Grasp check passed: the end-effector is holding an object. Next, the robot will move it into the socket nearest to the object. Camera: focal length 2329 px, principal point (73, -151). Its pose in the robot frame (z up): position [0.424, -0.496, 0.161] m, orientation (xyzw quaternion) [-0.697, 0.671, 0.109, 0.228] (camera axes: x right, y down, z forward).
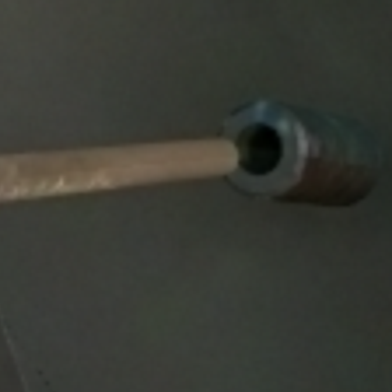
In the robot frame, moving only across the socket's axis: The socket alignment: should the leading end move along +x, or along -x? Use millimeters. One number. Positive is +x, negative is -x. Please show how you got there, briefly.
Move down in the image ≈ -0.8 mm, along [-1.00, 0.08, 0.00]
Move farther from the camera ≈ 2.3 mm, along [0.08, 1.00, 0.00]
x: -0.8 × -1.0 + 2.3 × 0.08 = 1.0 mm
Answer: +1.0
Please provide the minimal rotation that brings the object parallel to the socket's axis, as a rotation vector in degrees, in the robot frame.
[-1, 5, 0]
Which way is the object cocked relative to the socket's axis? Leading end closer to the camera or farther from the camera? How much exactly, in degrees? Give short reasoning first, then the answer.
Leading end at (222, 156)
20 mm back along its center line: (74, 171)
If it were straight, that would be at (71, 135)
The difference has a component of 7.9 px closer to the camera
At about 16.7 px/mm, that's 7.9 / 16.7 = 0.5 mm
Its tail end leans asin(0.5 / 20) = 1° that way, so its leading end points farther from the camera
Answer: 1° farther
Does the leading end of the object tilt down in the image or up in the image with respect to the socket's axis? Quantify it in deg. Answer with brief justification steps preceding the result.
Leading end at (222, 156)
20 mm back along its center line: (74, 171)
If it were straight, that would be at (71, 135)
The difference has a component of 35.8 px down in the image
At about 18.99 px/mm, that's 35.8 / 18.99 = 1.9 mm
Its tail end leans asin(1.9 / 20) = 5° that way, so its leading end points up in the image
Answer: 5° up
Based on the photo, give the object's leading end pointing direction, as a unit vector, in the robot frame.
[0.10, 0.02, -1.00]
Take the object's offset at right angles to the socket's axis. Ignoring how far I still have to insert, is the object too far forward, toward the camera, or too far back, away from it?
It's too far forward.
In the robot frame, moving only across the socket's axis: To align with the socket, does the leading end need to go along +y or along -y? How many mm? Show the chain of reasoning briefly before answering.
Move down in the image ≈ -0.8 mm, along [-1.00, 0.08, 0.00]
Move farther from the camera ≈ 2.3 mm, along [0.08, 1.00, 0.00]
y: -0.8 × 0.08 + 2.3 × 1.0 = 2.2 mm
Answer: 2.2 mm +y
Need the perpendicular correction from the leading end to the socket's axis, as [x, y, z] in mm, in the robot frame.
[1.0, 2.2, 0.0]
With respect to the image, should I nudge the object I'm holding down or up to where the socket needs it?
up
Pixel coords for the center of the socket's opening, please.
(258, 149)
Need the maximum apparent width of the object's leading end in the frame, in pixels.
38
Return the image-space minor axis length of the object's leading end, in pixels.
34
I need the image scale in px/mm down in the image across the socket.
15.4
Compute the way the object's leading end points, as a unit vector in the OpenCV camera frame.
[0.45, 0.08, 0.89]
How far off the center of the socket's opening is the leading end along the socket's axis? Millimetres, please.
10.7 mm
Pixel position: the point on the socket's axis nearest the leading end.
(190, 138)
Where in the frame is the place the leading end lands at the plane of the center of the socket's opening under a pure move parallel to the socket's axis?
(289, 166)
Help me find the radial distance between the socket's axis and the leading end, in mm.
2.4
